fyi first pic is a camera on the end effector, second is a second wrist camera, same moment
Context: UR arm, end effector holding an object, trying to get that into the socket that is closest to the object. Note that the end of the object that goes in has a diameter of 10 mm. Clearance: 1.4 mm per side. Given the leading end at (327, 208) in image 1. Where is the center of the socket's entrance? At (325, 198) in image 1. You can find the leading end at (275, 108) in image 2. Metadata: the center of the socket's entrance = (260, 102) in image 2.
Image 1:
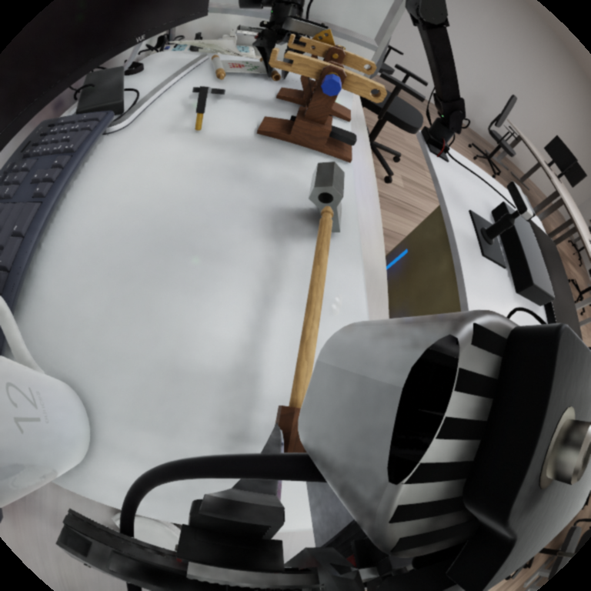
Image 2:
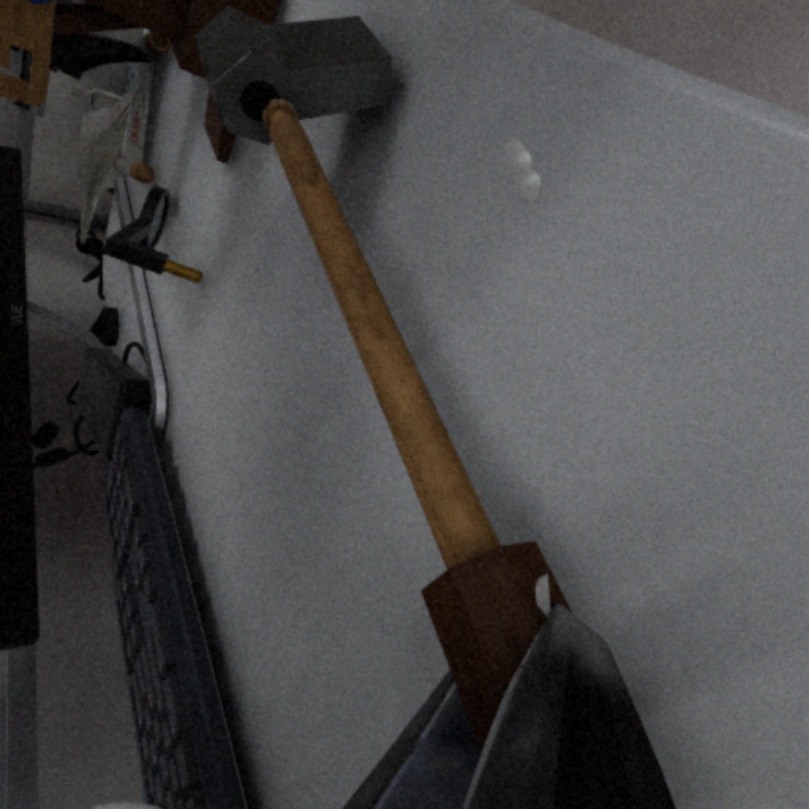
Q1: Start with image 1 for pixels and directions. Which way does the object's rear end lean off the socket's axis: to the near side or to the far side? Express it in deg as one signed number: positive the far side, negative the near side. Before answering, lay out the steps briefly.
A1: If it were straight, the object would be seen about 45° from end-on
It's seen about 44° from end-on
Its rear end leans 45 - 44 = 1° to the near side, so its leading end points to the far side
So: -1

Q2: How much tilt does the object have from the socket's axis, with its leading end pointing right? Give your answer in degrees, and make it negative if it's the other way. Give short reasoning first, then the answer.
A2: Leading end at (327, 208)
50 mm back along its center line: (321, 257)
If it were straight, that would be at (322, 258)
The difference has a component of 1.2 px left
At about 1.43 px/mm, that's 1.2 / 1.43 = 0.8 mm
Its rear end leans asin(0.8 / 50) = 1° that way, so its leading end points right
So: 1

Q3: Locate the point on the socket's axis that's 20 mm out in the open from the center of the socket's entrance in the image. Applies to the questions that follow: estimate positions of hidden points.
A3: (323, 215)

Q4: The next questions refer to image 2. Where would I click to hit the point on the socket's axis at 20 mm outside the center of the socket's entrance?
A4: (275, 134)

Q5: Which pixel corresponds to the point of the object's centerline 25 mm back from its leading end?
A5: (295, 152)

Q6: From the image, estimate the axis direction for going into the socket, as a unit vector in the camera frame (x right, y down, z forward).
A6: [-0.37, -0.77, 0.51]

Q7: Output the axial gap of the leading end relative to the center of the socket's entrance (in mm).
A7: 9.3

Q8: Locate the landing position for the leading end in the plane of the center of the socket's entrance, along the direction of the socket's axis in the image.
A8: (268, 93)

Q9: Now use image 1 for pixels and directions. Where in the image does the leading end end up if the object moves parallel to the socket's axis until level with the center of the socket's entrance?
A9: (328, 200)

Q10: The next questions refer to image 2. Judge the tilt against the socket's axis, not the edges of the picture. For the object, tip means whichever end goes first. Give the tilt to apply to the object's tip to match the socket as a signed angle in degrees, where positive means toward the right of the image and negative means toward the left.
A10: -2°

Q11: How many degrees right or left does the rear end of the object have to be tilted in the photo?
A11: 2° right.
